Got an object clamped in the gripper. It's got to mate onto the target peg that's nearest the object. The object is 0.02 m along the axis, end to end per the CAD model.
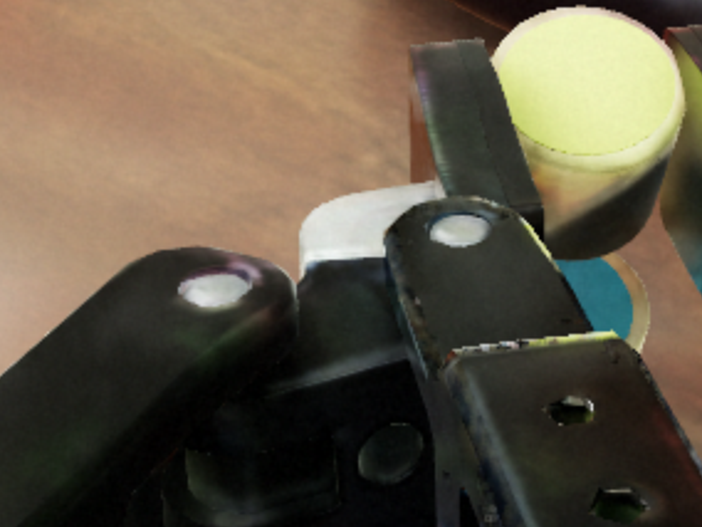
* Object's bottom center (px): [563, 184]
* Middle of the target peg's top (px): [563, 295]
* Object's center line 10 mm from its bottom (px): [575, 133]
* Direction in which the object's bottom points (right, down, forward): [0.06, 0.54, 0.84]
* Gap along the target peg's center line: 10 mm
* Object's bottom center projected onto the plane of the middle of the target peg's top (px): [550, 243]
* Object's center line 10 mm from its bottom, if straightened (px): [577, 120]

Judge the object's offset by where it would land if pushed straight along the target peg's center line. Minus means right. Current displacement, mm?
2 mm

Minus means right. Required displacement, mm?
-2 mm

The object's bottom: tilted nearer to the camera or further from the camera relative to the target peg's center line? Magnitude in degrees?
10 degrees further

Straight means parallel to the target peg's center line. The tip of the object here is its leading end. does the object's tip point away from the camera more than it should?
yes

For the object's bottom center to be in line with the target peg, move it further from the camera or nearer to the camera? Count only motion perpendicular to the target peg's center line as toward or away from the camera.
Nearer

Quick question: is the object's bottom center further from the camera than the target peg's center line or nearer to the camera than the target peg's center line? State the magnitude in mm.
6 mm further
